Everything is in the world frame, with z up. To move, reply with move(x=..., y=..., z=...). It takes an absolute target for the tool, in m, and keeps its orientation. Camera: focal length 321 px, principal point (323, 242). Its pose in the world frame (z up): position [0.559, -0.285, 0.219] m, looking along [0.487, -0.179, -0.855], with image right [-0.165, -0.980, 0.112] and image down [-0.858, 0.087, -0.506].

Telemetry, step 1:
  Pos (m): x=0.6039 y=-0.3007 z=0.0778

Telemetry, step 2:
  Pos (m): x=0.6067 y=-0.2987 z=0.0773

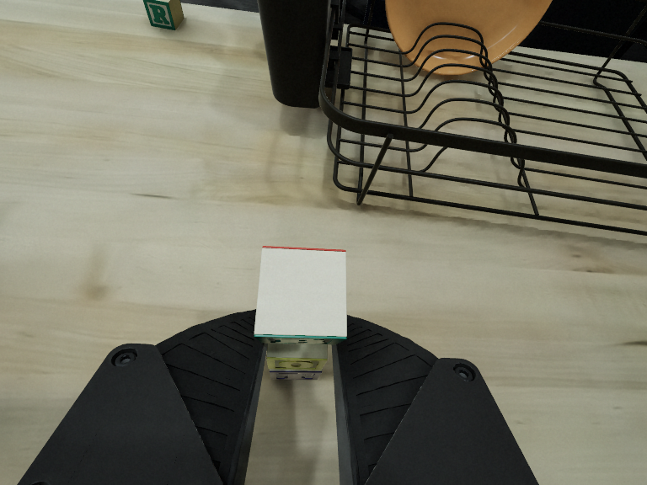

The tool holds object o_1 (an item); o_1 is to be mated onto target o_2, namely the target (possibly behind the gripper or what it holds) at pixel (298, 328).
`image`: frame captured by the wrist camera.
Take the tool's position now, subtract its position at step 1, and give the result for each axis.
x=0.0028 y=0.0020 z=-0.0005
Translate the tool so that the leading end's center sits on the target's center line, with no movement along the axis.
move(x=0.6065, y=-0.2993, z=0.0773)
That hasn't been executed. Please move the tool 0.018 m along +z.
move(x=0.6067, y=-0.2987, z=0.0953)
